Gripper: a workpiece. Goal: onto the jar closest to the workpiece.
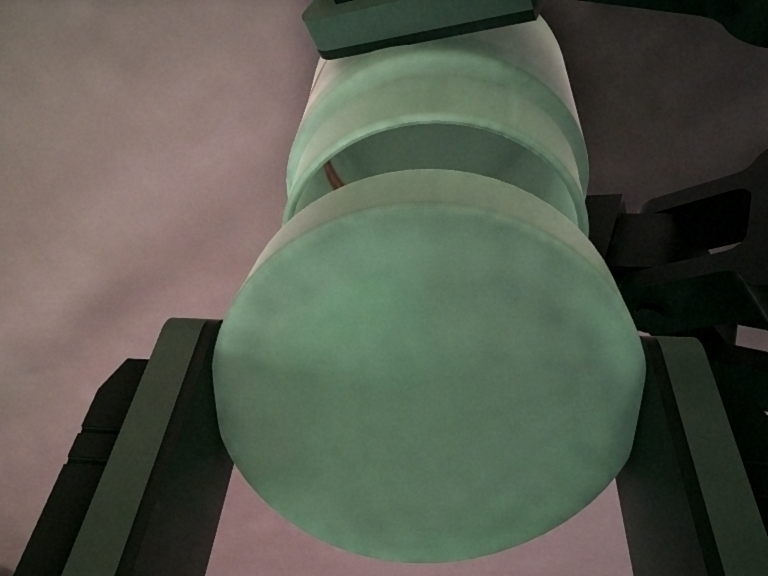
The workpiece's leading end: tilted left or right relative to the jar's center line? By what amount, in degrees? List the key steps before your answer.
Leading end at [428, 353]
10 mm back along its center line: [427, 393]
If it were straight, that would be at [426, 410]
The difference has a component of 0.8 px right
At about 7.66 px/mm, that's 0.8 / 7.66 = 0.1 mm
Its rear end leans asin(0.1 / 10) = 1° that way, so its leading end points left
Answer: left, 1°
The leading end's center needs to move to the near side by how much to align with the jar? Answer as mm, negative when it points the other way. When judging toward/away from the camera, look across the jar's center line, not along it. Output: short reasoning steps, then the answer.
Leading end at [428, 353], jar at [433, 251]
Gap along the axis ≈ 14.6 mm
Pushed straight on, it lands at [430, 282]
Its miss has a component of 31.1 px to the far side
Scale that way ≈ 4.81 px/mm
Offset = 31.1 / 4.81 = 6.5 mm
Answer: 6.5
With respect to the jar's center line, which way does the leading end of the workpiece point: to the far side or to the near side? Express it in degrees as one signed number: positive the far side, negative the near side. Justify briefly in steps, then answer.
Leading end at [428, 353]
10 mm back along its center line: [427, 393]
If it were straight, that would be at [426, 410]
The difference has a component of 13.8 px to the near side
At about 4.65 px/mm, that's 13.8 / 4.65 = 3.0 mm
Its rear end leans asin(3.0 / 10) = 17° that way, so its leading end points to the far side
Answer: 17
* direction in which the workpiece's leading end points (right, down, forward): [0.06, -0.45, 0.89]
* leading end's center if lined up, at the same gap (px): [431, 321]
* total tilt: 17°
